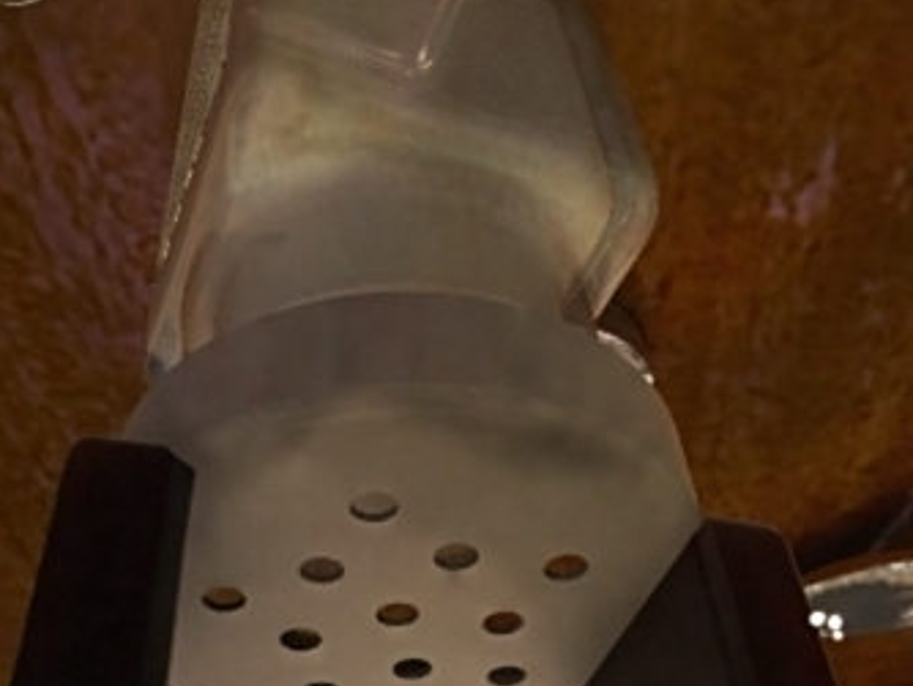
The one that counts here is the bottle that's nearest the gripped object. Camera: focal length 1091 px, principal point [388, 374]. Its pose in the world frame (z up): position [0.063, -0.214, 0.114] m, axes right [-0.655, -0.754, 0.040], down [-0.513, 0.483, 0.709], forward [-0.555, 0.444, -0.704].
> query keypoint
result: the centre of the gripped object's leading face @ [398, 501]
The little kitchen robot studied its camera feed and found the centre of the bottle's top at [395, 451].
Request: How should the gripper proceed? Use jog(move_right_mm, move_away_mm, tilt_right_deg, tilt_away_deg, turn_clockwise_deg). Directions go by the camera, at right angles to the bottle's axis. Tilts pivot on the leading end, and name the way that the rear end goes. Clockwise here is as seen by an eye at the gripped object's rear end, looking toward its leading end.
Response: jog(0.0, 7.8, 1, 0, 0)
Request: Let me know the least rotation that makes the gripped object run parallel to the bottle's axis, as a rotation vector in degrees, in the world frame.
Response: [1, 0, 0]
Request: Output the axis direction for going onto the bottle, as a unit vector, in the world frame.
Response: [0.00, 0.00, -1.00]
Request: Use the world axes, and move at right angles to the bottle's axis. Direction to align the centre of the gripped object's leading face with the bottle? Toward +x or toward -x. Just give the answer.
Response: -x
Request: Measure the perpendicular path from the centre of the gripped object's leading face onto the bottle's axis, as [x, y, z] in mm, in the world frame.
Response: [-6.1, 4.8, 0.0]
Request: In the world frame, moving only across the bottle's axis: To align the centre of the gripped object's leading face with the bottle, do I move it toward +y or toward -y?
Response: +y
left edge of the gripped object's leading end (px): [119, 515]
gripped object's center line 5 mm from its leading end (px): [400, 559]
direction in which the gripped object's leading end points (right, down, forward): [-0.03, -0.71, 0.70]
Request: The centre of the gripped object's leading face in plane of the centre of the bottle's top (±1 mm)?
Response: no
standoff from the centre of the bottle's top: 11.4 mm
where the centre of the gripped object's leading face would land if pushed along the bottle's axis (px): [391, 387]
